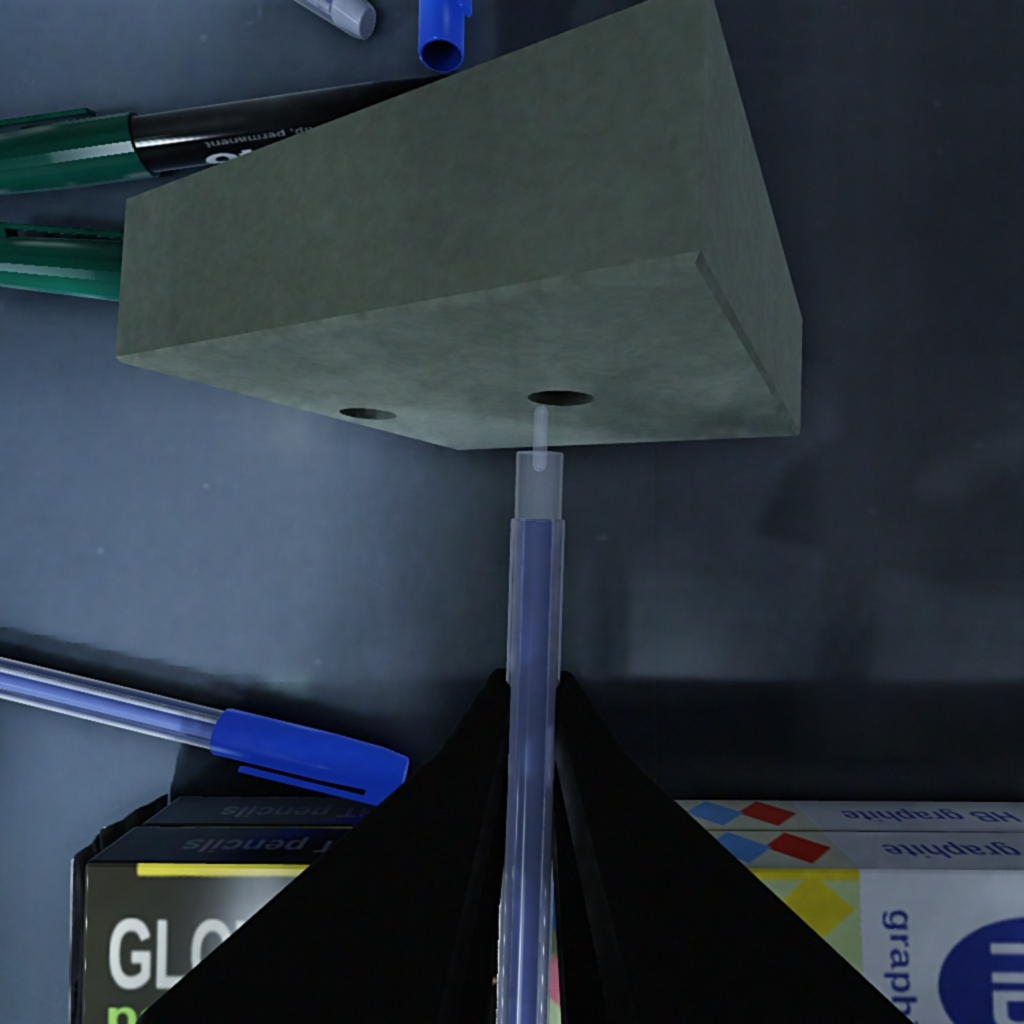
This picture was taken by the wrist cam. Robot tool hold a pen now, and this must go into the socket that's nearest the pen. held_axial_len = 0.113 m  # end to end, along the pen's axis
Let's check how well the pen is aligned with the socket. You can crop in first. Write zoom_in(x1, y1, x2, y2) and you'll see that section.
zoom_in(430, 380, 660, 610)
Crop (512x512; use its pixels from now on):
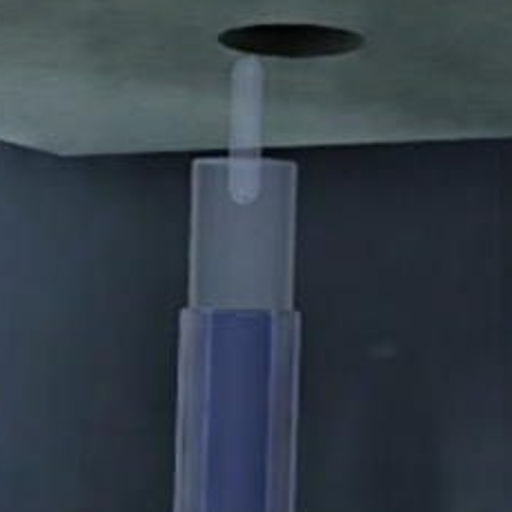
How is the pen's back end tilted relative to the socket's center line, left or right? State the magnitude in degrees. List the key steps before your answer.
Leading end at [248, 56]
30 mm back along its center line: [235, 468]
If it were straight, that would be at [232, 471]
The difference has a component of 2.7 px right
At about 13.86 px/mm, that's 2.7 / 13.86 = 0.2 mm
Its back end leans asin(0.2 / 30) = 0° that way
Answer: 0 degrees
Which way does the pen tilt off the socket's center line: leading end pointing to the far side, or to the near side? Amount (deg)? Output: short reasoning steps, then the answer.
Leading end at [248, 56]
30 mm back along its center line: [235, 468]
If it were straight, that would be at [232, 471]
The difference has a component of 1.8 px to the far side
At about 1.04 px/mm, that's 1.8 / 1.04 = 1.7 mm
Its back end leans asin(1.7 / 30) = 3° that way, so its leading end points to the near side
Answer: 3 degrees to the near side
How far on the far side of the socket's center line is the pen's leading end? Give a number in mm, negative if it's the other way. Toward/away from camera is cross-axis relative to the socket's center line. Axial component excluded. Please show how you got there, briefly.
Leading end at [248, 56], socket at [291, 41]
Gap along the axis ≈ 0.2 mm
Pushed straight in, it lands at [248, 53]
Its miss has a component of 13.5 px to the far side
Scale that way ≈ 3.1 px/mm
Offset = 13.5 / 3.1 = 4.4 mm
Answer: 4.4
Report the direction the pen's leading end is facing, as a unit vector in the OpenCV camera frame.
[0.03, -1.00, -0.01]
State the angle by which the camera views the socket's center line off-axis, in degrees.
77
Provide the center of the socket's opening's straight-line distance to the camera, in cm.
10.2 cm
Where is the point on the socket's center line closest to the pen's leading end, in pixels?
[291, 43]
